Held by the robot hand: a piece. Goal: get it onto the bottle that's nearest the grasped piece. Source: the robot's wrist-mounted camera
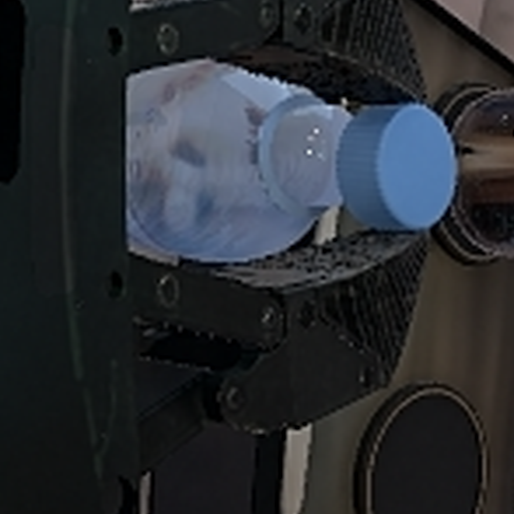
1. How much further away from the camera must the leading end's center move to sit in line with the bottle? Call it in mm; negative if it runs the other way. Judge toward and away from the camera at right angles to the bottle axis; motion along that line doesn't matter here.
-5.2
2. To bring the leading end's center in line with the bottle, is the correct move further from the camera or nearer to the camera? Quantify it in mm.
5.2 mm nearer
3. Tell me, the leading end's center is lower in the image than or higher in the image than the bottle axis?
lower
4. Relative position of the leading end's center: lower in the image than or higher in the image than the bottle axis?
lower
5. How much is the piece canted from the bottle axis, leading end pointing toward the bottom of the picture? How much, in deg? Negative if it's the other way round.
-0.2
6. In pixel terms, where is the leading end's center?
[378, 167]
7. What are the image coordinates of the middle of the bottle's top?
[332, 155]
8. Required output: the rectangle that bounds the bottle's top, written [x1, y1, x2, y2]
[295, 104, 366, 206]
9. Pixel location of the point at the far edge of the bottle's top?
[366, 155]
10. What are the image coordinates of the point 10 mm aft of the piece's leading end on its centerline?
[408, 167]
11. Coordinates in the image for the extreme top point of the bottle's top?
[331, 104]
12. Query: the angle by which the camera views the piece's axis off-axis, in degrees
47.2
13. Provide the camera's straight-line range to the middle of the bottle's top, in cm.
21.0 cm
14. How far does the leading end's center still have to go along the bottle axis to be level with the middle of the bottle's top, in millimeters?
11.2 mm
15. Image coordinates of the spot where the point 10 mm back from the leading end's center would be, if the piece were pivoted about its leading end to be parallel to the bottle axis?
[408, 167]
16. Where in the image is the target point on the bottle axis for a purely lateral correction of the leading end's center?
[363, 154]
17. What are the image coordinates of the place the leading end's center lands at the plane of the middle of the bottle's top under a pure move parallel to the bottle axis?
[347, 167]
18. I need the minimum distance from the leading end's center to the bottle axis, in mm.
6.1
